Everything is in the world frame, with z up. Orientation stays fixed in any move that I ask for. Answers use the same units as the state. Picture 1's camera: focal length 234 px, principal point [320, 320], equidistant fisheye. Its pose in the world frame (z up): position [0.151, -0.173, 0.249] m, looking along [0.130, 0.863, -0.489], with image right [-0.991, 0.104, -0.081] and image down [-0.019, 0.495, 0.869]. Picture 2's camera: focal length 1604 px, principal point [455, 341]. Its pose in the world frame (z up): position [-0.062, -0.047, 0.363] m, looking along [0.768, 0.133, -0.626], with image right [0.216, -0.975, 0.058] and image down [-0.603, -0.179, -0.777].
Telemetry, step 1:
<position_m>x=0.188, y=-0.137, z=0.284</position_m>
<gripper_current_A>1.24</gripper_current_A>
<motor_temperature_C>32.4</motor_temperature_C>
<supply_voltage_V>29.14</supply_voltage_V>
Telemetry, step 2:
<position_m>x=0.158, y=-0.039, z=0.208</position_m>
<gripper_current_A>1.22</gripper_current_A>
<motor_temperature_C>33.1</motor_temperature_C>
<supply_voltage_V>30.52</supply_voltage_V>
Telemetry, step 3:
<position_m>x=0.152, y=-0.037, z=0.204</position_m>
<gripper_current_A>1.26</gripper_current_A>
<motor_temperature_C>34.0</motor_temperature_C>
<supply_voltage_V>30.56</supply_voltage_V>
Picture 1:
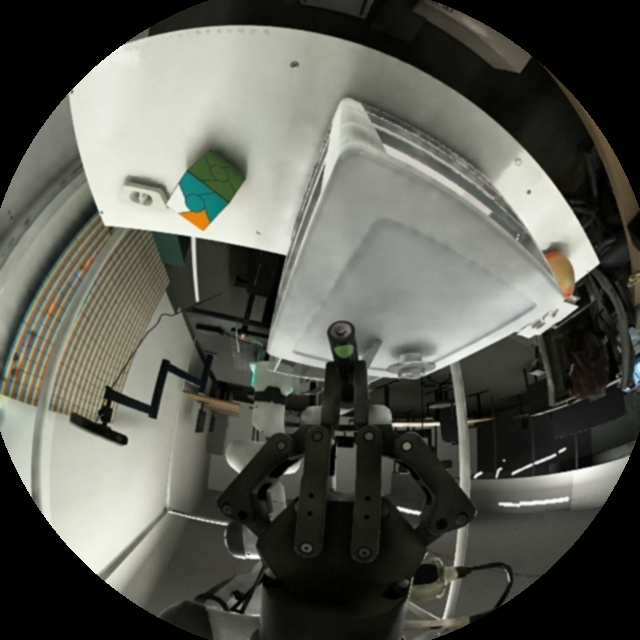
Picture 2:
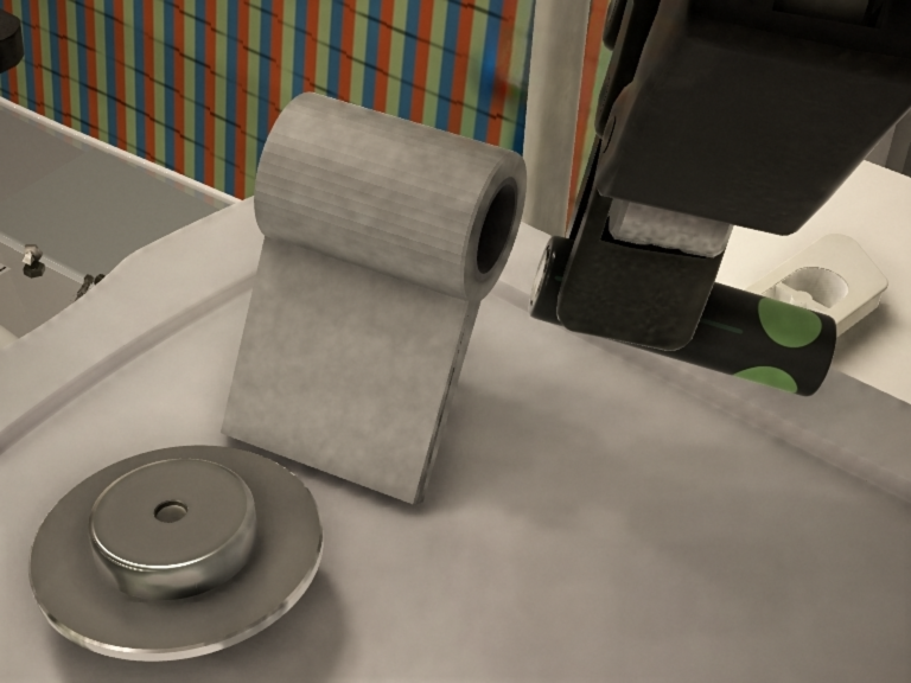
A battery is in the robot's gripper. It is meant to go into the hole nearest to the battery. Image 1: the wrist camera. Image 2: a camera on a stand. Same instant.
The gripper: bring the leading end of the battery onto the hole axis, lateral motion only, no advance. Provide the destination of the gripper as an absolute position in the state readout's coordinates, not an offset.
x=0.151, y=-0.037, z=0.211
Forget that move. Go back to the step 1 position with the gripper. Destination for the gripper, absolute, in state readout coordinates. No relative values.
x=0.188, y=-0.137, z=0.284
